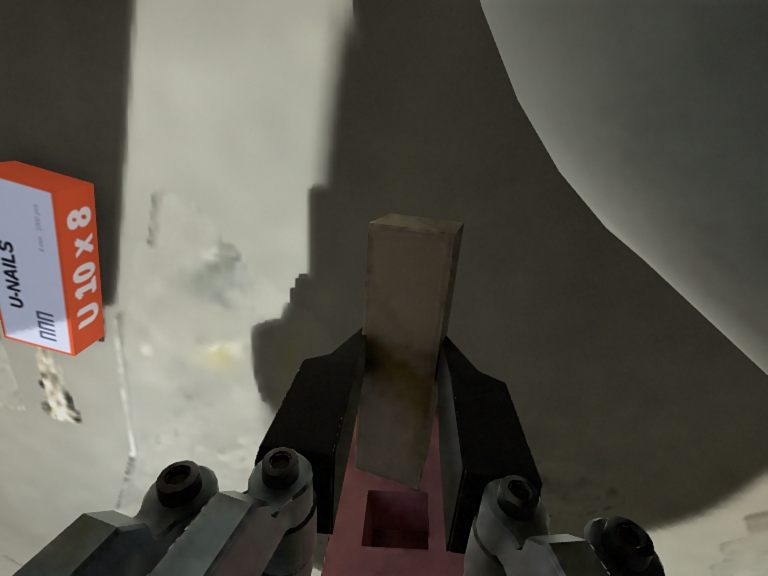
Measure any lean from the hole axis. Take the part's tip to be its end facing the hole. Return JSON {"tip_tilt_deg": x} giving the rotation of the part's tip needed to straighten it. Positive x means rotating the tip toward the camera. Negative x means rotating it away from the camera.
{"tip_tilt_deg": -7}
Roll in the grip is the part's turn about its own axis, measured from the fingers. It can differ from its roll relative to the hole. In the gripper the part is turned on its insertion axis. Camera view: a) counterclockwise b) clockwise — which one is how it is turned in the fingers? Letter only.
b
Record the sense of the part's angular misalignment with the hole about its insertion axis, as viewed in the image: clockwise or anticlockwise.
clockwise
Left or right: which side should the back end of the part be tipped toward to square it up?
Left
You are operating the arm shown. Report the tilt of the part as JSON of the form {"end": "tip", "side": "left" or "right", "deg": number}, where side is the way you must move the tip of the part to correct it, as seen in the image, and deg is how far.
{"end": "tip", "side": "right", "deg": 8}
